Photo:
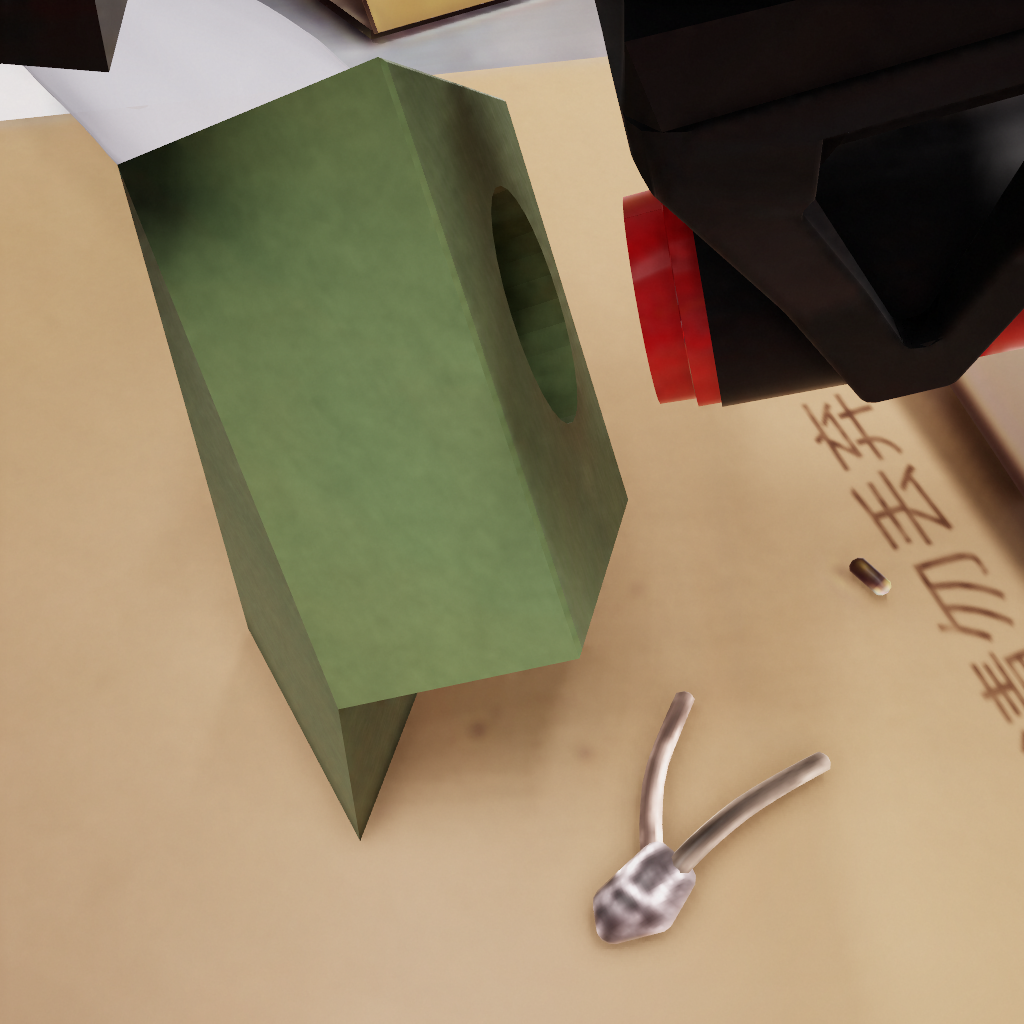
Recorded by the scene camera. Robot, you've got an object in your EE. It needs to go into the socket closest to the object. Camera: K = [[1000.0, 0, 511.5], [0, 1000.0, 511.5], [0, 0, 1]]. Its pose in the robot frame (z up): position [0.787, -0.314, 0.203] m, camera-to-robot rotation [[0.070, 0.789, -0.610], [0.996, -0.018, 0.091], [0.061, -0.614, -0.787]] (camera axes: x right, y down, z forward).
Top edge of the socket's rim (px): (501, 185)
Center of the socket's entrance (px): (537, 306)

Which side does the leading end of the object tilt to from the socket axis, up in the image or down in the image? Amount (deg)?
Up, 6 degrees

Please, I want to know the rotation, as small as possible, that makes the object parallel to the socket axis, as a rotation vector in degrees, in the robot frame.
[6, -1, 1]
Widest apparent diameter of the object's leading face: 210 px
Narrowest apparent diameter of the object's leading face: 12 px
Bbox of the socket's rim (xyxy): [491, 185, 577, 423]

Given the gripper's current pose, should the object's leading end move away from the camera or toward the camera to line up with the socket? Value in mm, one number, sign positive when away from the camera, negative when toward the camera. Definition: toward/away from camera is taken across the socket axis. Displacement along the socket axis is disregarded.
-4.6

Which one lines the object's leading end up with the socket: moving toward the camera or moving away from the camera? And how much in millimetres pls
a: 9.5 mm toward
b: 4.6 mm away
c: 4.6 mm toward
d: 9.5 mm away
c
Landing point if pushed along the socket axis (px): (550, 330)
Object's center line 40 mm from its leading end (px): (891, 250)
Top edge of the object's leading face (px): (624, 196)

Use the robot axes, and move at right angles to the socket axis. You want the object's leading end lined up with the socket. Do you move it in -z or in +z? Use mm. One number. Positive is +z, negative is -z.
+5.8
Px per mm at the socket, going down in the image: 6.1

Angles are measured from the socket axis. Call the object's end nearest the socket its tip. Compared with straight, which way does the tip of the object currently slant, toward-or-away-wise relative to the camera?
Toward the camera

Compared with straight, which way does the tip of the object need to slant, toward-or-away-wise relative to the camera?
Away from the camera
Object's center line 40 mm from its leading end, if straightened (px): (888, 225)

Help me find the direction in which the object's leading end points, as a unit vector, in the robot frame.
[-0.08, -0.94, -0.33]
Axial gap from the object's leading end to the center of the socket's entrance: 16.6 mm

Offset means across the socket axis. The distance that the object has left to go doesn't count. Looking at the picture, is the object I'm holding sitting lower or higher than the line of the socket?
lower

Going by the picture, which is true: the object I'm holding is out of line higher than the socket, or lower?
lower

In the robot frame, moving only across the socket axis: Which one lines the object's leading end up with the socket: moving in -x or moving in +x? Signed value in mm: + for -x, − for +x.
-0.5
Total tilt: 6 degrees
